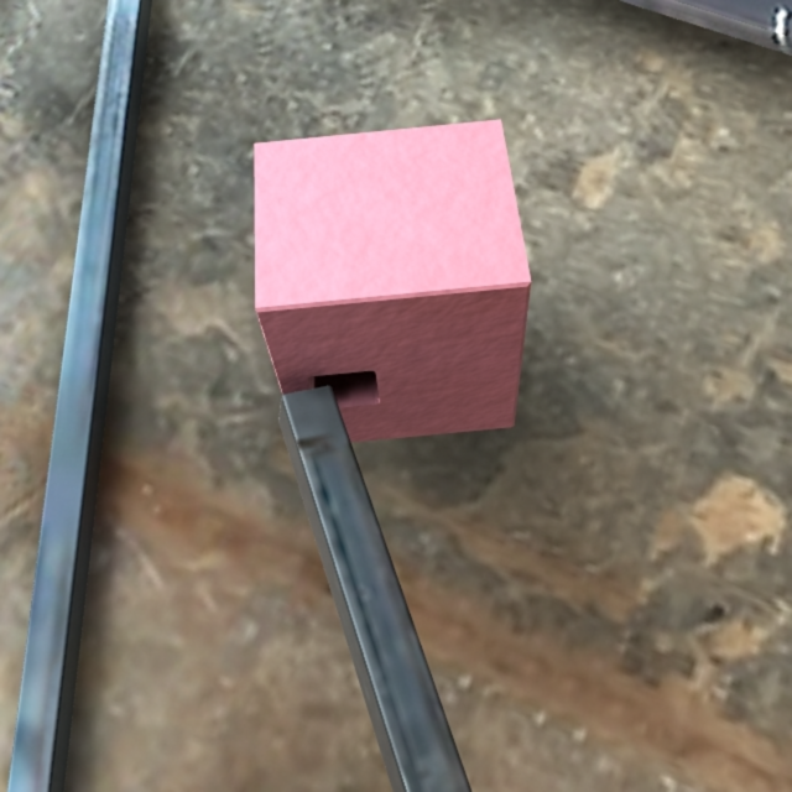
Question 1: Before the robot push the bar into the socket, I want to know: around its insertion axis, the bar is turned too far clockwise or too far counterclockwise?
Too far clockwise
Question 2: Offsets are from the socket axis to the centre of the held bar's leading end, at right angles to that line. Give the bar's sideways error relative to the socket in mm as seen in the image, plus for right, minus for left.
-8.8 mm
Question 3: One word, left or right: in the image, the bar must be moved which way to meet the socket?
right
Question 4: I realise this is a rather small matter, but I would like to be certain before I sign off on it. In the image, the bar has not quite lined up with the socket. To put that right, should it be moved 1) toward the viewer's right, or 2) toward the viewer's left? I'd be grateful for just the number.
1
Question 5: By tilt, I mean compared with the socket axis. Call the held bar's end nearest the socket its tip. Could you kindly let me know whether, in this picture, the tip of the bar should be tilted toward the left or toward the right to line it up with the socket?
The tip should be tilted toward the right.
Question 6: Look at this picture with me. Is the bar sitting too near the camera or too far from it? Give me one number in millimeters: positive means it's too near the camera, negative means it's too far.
+2.9 mm
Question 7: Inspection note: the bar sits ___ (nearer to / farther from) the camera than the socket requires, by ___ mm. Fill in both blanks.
Nearer to, 2.9 mm
